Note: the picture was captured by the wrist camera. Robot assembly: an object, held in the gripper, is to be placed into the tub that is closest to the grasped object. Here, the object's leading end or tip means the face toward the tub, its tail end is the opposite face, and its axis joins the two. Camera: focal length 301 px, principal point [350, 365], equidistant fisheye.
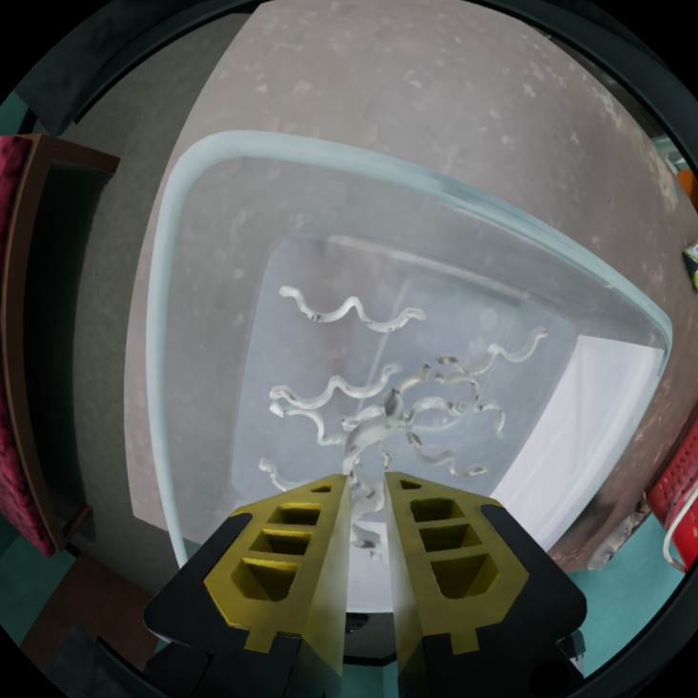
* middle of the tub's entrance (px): [435, 508]
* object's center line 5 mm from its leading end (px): [366, 497]
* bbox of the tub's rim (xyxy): [186, 148, 674, 595]
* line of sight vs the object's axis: 46 degrees
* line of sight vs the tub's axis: 53 degrees
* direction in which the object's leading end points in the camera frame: [0.01, -0.39, 0.92]
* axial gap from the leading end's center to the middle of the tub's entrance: 7.1 mm
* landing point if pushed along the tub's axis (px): [364, 473]
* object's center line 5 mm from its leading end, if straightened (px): [367, 497]
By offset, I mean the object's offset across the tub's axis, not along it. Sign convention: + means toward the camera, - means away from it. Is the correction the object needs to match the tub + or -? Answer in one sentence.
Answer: The correction is -.
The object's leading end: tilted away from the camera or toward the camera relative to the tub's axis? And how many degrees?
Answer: 0 degrees
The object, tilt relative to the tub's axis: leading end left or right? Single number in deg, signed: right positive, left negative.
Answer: +4
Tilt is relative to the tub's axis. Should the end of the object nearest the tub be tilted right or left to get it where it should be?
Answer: left
